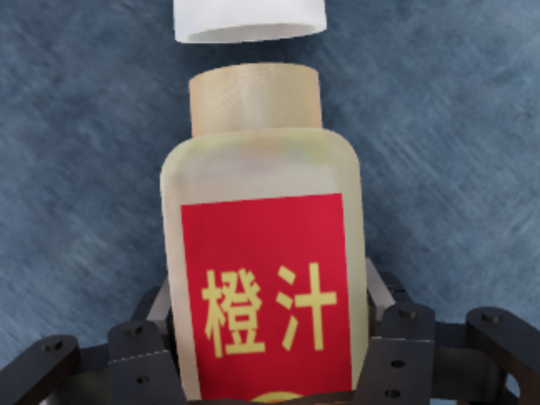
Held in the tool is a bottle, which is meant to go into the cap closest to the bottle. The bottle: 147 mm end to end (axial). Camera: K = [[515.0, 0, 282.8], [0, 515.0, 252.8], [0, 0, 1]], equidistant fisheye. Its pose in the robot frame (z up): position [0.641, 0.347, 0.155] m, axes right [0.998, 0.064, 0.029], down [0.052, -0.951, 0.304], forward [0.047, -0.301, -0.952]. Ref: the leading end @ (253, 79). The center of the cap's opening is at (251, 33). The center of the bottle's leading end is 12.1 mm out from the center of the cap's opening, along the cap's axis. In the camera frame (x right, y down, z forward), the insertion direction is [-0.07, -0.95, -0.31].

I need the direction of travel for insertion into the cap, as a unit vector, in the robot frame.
[-0.13, 0.99, 0.00]

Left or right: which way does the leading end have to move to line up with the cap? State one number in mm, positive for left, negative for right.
-0.2

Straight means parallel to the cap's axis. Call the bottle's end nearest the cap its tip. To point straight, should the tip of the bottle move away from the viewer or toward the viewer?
toward

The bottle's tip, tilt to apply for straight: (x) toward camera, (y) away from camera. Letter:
x

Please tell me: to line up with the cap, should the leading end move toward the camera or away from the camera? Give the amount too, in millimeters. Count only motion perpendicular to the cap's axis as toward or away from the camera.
Can't tell exactly from this view: somewhere between 12.0 mm toward and 4.0 mm away. I'd look again from closer, or from another side.

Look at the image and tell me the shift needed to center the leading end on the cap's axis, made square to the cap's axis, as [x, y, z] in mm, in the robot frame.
[0.4, 0.0, 5.1]

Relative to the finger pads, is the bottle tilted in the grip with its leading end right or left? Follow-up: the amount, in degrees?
Left, 1°
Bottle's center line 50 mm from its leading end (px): (267, 261)
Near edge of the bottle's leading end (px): (252, 63)
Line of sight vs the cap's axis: 83°
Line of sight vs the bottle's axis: 77°
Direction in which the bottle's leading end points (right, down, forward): [-0.07, -0.99, -0.12]
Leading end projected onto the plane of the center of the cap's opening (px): (250, 35)
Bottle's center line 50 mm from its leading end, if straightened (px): (267, 254)
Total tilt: 11°
